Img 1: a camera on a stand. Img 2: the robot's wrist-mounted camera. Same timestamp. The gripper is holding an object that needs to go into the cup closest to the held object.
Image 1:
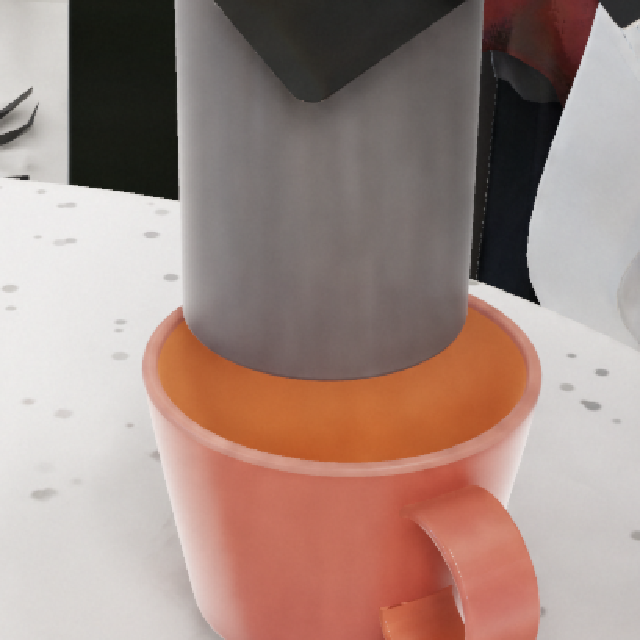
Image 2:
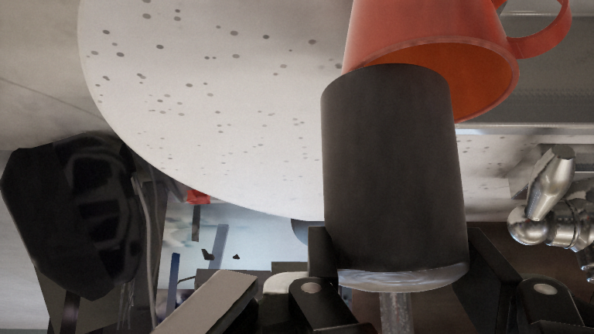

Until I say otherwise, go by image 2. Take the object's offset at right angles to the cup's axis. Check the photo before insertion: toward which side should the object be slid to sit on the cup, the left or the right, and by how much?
The right, 14.1 mm

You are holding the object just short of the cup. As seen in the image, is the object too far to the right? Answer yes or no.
No
